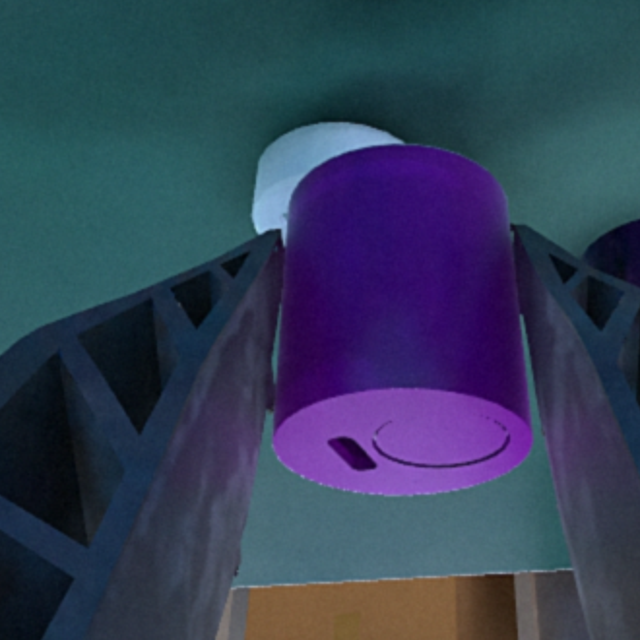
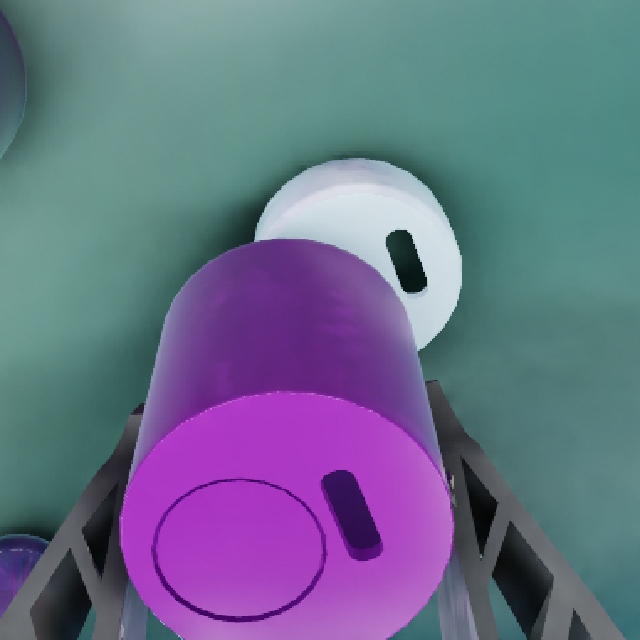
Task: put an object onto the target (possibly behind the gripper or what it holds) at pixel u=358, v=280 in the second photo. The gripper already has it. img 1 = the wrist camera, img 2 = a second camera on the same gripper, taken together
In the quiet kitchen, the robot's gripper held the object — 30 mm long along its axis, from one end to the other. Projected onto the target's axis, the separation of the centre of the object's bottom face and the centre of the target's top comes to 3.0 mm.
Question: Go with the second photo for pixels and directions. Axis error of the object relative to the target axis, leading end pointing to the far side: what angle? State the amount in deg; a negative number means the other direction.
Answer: 0.6
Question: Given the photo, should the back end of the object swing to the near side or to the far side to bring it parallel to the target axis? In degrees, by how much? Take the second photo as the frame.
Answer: Far side, 0.6°
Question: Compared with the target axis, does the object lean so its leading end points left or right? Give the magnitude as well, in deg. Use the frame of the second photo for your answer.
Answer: Right, 1.4°
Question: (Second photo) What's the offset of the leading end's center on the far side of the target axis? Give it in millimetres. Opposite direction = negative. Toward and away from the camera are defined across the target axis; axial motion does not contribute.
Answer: 6.1
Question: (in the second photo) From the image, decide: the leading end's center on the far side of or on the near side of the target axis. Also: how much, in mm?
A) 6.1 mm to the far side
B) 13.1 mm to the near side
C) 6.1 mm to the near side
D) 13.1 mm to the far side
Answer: A
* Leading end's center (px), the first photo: [398, 211]
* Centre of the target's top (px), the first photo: [338, 223]
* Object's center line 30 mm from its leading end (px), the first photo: [402, 446]
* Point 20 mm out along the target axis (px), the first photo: [330, 362]
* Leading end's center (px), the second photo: [287, 352]
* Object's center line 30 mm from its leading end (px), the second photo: [287, 536]
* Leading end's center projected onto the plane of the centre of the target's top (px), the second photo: [286, 339]
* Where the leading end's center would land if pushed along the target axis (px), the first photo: [398, 192]
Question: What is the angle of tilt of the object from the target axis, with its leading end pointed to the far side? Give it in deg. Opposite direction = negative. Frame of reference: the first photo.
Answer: -0.4
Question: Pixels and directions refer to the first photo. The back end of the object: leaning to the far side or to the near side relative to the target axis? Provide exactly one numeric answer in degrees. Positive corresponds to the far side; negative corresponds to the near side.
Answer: 0.4
